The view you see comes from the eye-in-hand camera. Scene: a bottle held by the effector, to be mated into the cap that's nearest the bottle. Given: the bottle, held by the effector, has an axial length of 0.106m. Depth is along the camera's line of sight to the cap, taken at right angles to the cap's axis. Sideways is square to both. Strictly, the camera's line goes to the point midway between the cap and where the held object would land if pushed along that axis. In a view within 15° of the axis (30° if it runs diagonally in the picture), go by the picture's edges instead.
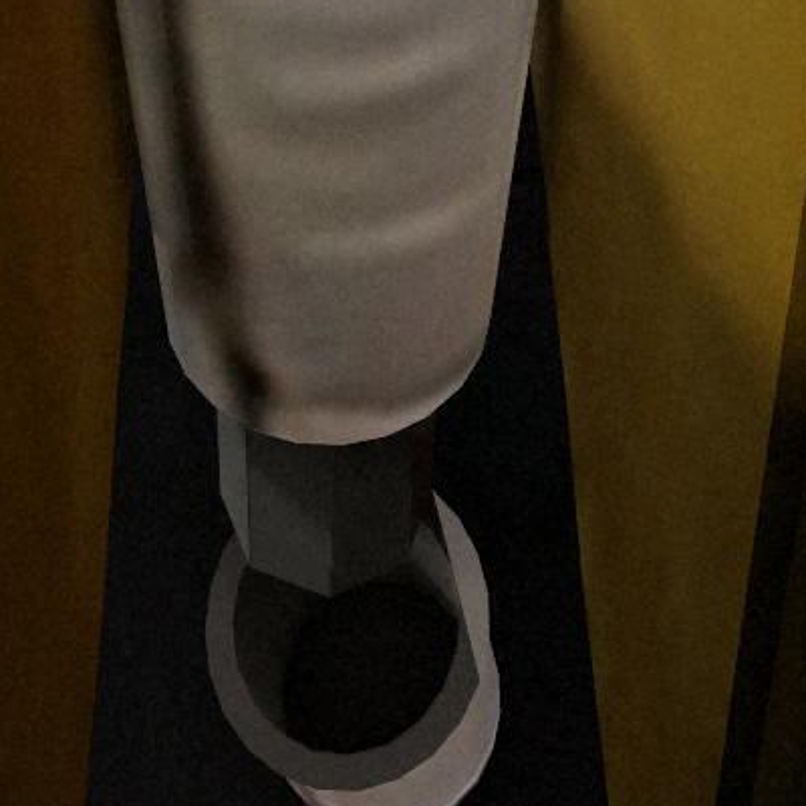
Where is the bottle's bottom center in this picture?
(326, 491)

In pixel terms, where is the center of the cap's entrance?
(345, 614)

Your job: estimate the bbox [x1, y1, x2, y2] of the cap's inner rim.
[233, 493, 459, 751]

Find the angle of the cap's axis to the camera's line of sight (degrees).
18°

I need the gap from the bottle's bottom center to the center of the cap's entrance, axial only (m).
0.0065 m

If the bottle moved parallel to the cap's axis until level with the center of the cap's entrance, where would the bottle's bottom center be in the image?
(337, 519)

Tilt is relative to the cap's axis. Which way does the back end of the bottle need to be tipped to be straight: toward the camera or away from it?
The back end needs to be tipped toward the camera.

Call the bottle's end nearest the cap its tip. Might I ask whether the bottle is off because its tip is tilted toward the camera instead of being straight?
Yes

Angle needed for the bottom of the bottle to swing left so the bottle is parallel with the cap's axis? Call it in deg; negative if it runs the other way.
-13

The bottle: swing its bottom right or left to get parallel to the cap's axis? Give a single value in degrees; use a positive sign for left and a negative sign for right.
-13

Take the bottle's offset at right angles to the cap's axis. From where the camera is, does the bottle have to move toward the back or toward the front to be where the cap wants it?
front

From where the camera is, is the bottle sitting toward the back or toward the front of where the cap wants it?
back
